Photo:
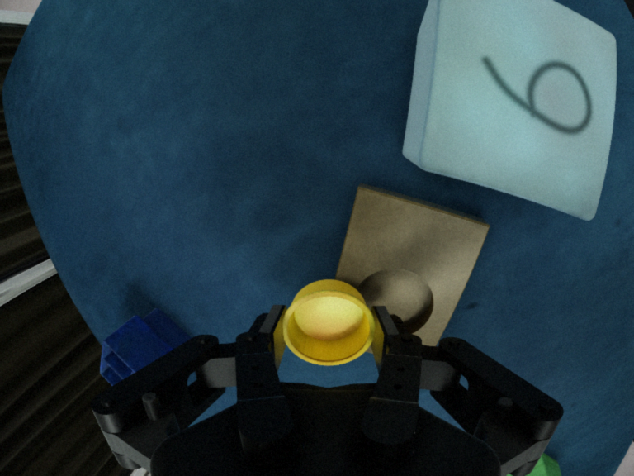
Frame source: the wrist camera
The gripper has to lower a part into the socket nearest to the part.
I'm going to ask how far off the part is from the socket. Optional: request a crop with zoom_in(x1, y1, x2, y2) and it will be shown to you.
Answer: zoom_in(170, 116, 530, 476)
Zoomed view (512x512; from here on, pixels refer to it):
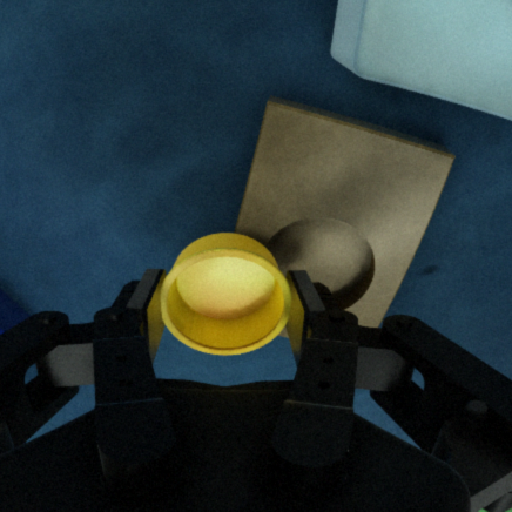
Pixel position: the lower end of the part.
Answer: (225, 278)
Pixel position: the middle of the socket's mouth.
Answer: (317, 270)
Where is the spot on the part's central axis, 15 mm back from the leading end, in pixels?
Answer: (225, 301)
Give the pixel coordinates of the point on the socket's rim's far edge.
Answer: (306, 315)
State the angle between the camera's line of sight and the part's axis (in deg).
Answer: 33°
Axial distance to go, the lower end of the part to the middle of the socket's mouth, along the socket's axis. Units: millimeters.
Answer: 8.6 mm
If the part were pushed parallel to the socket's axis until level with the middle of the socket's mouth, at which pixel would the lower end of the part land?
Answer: (229, 267)
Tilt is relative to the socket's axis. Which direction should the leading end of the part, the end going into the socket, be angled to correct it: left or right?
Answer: right
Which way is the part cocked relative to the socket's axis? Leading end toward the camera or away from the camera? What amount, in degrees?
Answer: Away, 1°
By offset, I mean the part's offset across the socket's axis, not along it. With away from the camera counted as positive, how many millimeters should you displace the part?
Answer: -4.8 mm
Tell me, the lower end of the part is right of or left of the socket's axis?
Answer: Left
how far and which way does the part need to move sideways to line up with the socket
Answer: 35.0 mm right
